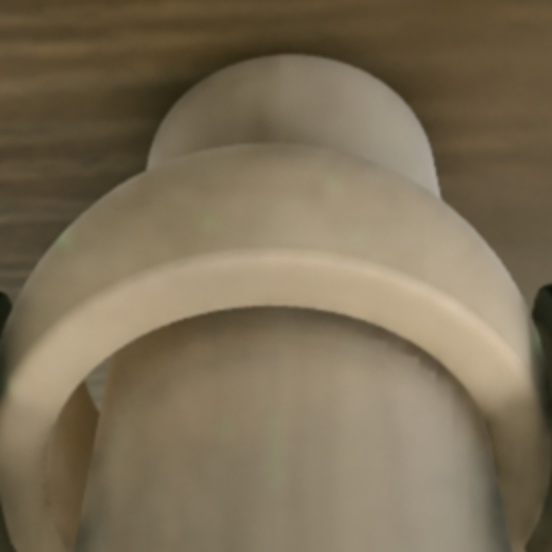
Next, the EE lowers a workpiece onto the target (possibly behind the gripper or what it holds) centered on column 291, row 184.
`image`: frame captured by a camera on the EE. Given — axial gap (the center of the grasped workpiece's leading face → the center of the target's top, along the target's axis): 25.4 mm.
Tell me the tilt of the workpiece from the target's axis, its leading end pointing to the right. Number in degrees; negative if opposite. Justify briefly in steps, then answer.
Leading end at (271, 356)
10 mm back along its center line: (271, 436)
If it were straight, that would be at (270, 446)
The difference has a component of 1.3 px to the right
At about 13.11 px/mm, that's 1.3 / 13.11 = 0.1 mm
Its back end leans asin(0.1 / 10) = 1° that way, so its leading end points to the left
Answer: -1
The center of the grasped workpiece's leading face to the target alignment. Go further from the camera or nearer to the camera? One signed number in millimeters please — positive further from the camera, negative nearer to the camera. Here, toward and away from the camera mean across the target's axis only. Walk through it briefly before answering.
Leading end at (271, 356), target at (291, 184)
Gap along the axis ≈ 25.4 mm
Pushed straight on, it lands at (274, 187)
Its miss has a component of 2.9 px further from the camera
Scale that way ≈ 8.1 px/mm
Offset = 2.9 / 8.1 = 0.4 mm
Answer: -0.4
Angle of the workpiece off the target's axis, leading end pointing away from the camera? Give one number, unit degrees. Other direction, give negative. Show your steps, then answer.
If it were straight, the workpiece would be seen about 43° from end-on
It's seen about 37° from end-on
Its back end leans 43 - 37 = 6° nearer to the camera, so its leading end points further from the camera
Answer: 6
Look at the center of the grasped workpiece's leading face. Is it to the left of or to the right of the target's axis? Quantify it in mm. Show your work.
Leading end at (271, 356), target at (291, 184)
Gap along the axis ≈ 25.4 mm
Pushed straight on, it lands at (274, 187)
Its miss has a component of 16.7 px to the left
Scale that way ≈ 9.73 px/mm
Offset = 16.7 / 9.73 = 1.7 mm
Answer: Left, 1.7 mm
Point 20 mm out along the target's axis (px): (291, 311)
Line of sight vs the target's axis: 34°
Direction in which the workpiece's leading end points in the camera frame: [-0.02, -0.54, 0.84]
